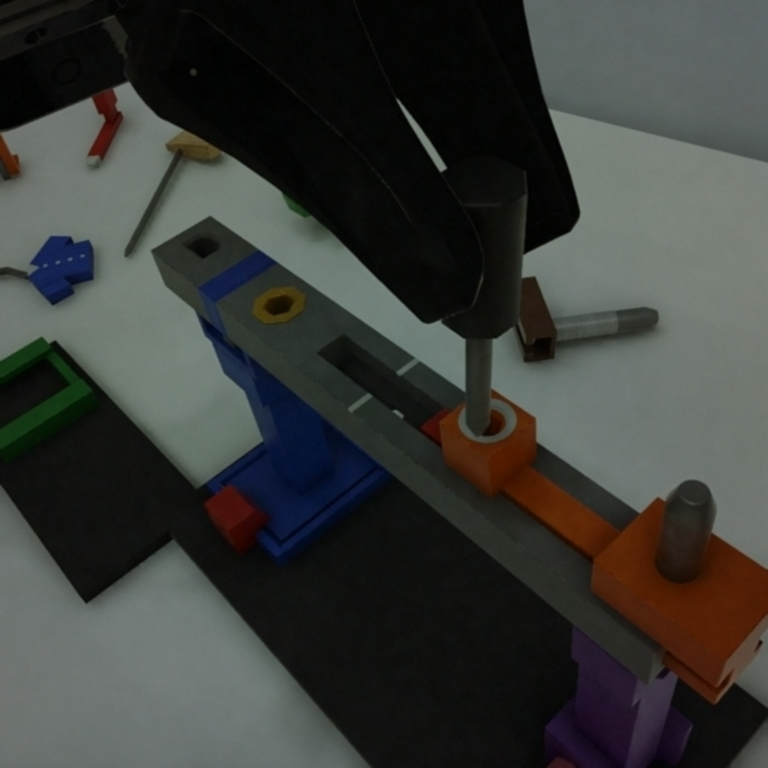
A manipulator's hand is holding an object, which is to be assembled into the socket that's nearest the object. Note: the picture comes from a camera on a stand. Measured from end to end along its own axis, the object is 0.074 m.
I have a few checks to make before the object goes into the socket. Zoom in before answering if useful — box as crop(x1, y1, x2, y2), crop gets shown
crop(380, 310, 610, 540)
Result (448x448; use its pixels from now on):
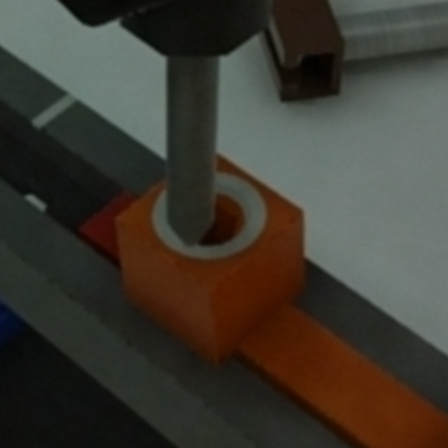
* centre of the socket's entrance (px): (208, 214)
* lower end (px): (189, 241)
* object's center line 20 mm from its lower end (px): (191, 134)
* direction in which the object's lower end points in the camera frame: [0.07, 0.67, 0.74]
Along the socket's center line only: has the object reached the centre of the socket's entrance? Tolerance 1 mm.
no
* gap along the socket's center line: 6.5 mm
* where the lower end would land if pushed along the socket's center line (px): (192, 273)
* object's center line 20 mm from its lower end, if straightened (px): (180, 133)
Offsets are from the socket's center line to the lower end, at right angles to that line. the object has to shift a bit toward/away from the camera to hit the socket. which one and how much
away, 9.7 mm
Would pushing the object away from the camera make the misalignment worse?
No
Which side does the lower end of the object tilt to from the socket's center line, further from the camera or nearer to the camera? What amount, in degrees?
1° further
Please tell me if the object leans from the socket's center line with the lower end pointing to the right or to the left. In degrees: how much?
4° left
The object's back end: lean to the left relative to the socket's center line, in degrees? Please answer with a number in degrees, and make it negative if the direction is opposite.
-4
